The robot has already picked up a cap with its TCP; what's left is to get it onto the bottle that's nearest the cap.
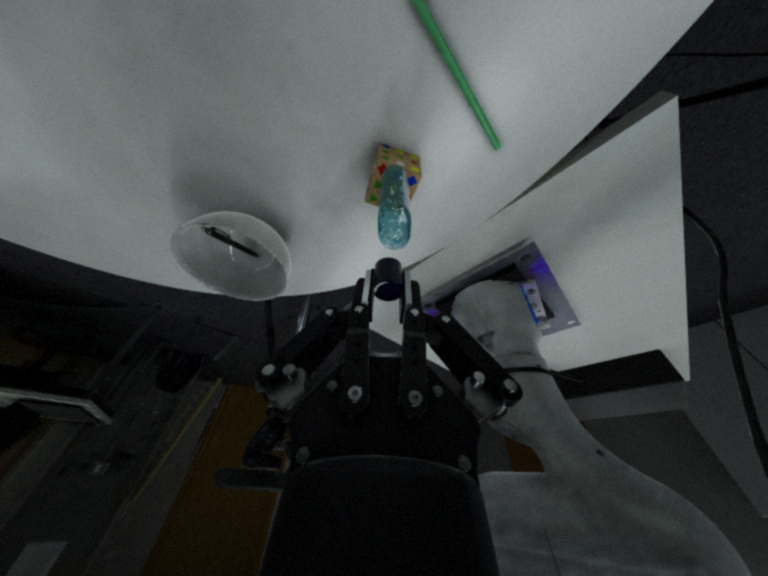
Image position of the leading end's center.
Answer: [388, 267]
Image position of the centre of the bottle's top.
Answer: [393, 231]
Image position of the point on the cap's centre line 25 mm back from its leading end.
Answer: [388, 290]
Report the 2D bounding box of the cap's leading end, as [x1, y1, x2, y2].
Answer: [374, 257, 401, 277]
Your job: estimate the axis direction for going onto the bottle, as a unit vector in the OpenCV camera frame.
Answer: [0.03, -0.75, 0.66]
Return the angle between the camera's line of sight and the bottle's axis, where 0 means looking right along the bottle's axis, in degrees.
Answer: 35°
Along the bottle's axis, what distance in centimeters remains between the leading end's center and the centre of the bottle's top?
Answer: 3.93 cm
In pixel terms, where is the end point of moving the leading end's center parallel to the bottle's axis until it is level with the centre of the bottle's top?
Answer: [389, 238]
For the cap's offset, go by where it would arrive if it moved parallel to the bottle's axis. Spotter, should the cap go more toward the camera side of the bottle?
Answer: Yes
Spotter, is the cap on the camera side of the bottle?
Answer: No
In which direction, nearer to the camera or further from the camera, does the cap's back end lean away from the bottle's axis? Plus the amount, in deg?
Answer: Nearer, 2°
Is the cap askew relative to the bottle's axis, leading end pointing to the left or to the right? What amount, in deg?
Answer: Left, 1°
